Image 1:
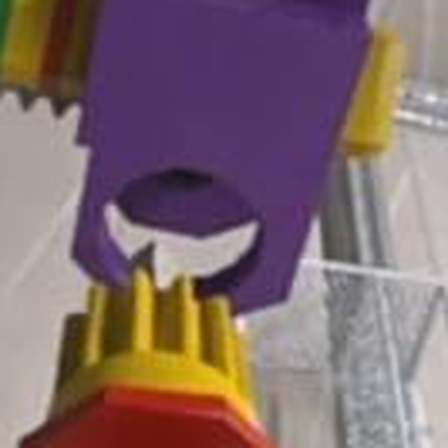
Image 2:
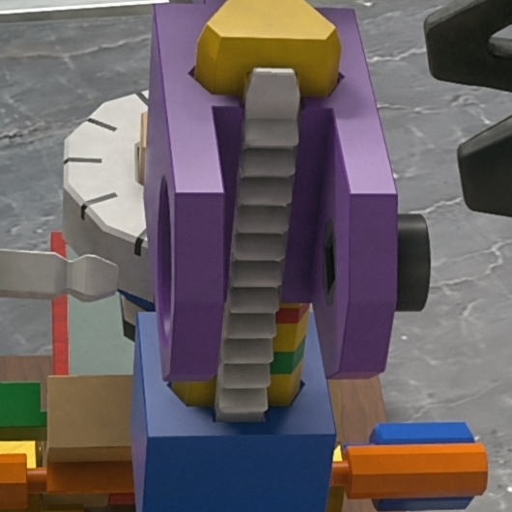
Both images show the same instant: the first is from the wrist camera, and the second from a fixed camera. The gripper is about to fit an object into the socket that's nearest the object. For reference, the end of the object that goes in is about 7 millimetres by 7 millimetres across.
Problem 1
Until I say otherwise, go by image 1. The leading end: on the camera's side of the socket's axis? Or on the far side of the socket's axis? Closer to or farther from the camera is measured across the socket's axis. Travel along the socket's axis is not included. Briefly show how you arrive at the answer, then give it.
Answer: Image 1: leading end at (152, 254), socket at (184, 159)
Image 2: leading end at (117, 280), socket at (329, 262)
Let g be the gap along the axis, d the offset away from image 1's camera, and s the offset to the right in image 1
s ≈ -4.6 mm
In image 1 it looks 16.4 mm out along the axis: 0.51 g + 0.86 d + 0.02 s = 16.4
In image 2 it looks 35.9 mm out along the axis: 0.99 g - 0.13 d - 0.08 s = 35.9
Solving: g = 35.6 mm, d = -2.0 mm
So: camera's side
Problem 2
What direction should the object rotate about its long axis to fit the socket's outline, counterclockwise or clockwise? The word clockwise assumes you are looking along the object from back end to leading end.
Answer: counterclockwise
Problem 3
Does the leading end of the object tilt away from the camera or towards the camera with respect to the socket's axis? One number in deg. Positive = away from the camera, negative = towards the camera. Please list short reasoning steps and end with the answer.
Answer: Leading end at (152, 254)
30 mm back along its center line: (151, 381)
If it were straight, that would be at (138, 385)
The difference has a component of 5.0 px towards the camera
At about 5.51 px/mm, that's 5.0 / 5.51 = 0.9 mm
Its back end leans asin(0.9 / 30) = 2° that way, so its leading end points away from the camera
So: 2
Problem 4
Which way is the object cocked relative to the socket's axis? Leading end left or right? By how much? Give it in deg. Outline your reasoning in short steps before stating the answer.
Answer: Leading end at (152, 254)
30 mm back along its center line: (151, 381)
If it were straight, that would be at (138, 385)
The difference has a component of 12.5 px right
At about 7.19 px/mm, that's 12.5 / 7.19 = 1.7 mm
Its back end leans asin(1.7 / 30) = 3° that way, so its leading end points left
So: left, 3°
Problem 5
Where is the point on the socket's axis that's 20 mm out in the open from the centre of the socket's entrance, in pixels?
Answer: (181, 213)
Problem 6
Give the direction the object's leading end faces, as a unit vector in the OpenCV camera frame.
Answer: [0.03, -0.36, 0.93]
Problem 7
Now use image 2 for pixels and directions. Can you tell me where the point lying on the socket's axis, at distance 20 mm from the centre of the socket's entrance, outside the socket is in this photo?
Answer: (212, 262)
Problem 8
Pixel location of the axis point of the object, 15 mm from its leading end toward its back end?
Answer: (26, 274)
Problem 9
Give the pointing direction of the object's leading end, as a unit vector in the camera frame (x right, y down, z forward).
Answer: [0.97, 0.05, 0.24]
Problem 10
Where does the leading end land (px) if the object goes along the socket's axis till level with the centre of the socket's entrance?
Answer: (326, 279)
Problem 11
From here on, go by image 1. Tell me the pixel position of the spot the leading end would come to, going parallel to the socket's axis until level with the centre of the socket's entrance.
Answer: (163, 149)
